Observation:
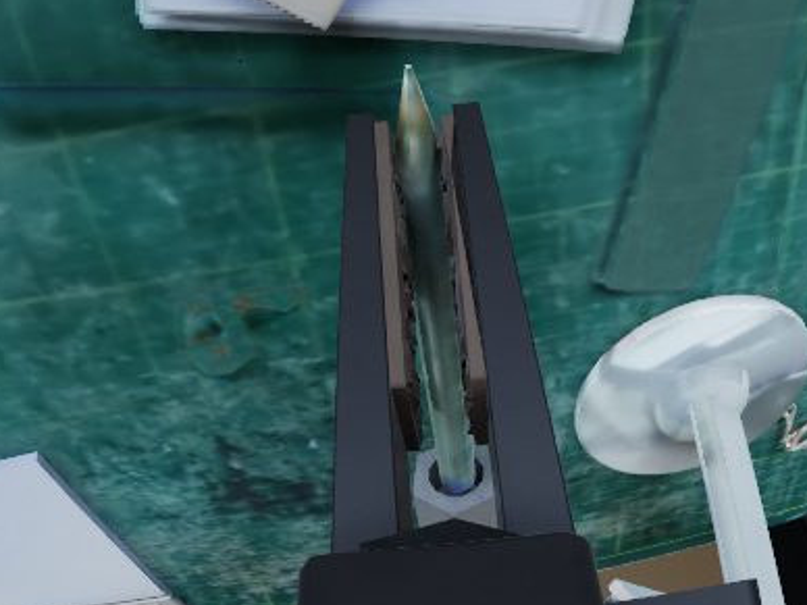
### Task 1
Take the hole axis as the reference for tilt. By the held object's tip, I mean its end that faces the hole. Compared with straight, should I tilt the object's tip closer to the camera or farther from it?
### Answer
Closer to the camera.

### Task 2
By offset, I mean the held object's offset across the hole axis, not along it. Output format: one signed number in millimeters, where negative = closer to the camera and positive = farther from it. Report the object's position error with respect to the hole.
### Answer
-2.5
